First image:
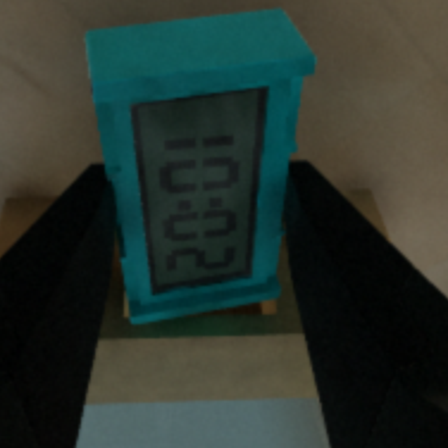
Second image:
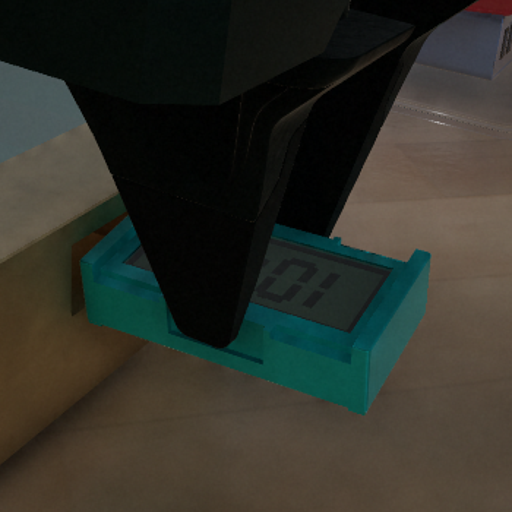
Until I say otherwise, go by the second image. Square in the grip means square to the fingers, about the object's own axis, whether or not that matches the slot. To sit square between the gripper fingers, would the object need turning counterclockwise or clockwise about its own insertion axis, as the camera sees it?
Clockwise
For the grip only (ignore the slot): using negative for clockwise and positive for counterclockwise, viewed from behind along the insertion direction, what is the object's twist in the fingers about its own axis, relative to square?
11.6°
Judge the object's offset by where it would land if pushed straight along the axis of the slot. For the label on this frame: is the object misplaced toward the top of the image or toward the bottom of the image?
Top
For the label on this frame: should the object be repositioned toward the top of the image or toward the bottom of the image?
Bottom
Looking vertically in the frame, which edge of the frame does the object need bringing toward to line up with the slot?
The bottom edge
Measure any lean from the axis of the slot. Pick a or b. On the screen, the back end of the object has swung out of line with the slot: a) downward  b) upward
b
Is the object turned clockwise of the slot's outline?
No.
